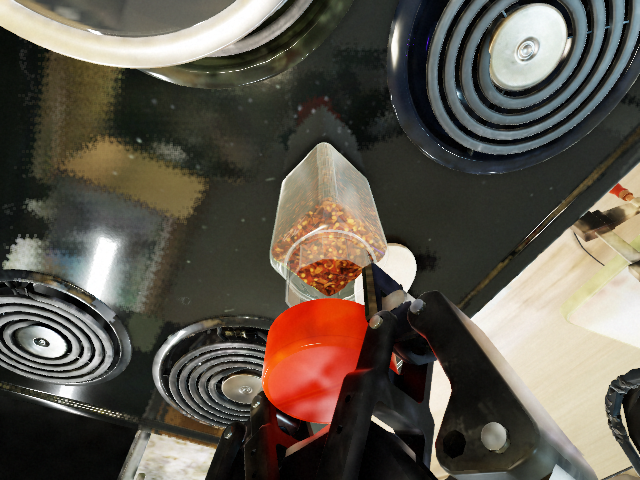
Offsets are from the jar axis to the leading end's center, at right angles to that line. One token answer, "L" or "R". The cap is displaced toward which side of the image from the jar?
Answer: L
